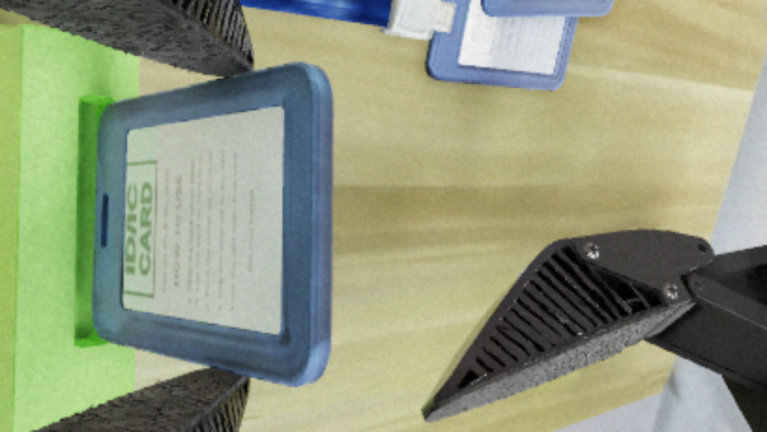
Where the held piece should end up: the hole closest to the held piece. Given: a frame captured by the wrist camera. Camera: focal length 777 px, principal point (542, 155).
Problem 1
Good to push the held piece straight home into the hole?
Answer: Yes. It's lined up and straight, so guide it straight in.
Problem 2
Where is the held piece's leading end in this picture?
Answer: (102, 220)
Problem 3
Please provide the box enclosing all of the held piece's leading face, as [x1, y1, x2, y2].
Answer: [90, 118, 114, 324]
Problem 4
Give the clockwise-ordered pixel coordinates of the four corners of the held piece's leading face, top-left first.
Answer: (96, 118), (114, 119), (108, 322), (90, 324)
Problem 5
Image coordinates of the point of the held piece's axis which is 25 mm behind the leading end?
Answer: (140, 220)
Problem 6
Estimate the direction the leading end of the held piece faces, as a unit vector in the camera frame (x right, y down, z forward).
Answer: [-0.77, 0.05, 0.63]
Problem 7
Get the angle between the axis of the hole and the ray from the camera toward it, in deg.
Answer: 19
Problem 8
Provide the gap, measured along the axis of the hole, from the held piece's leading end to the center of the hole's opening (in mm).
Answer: 3
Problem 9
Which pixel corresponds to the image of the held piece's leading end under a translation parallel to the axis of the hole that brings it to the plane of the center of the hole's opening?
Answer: (98, 220)
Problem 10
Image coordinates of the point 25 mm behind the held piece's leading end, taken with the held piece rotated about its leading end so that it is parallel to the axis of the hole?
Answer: (137, 220)
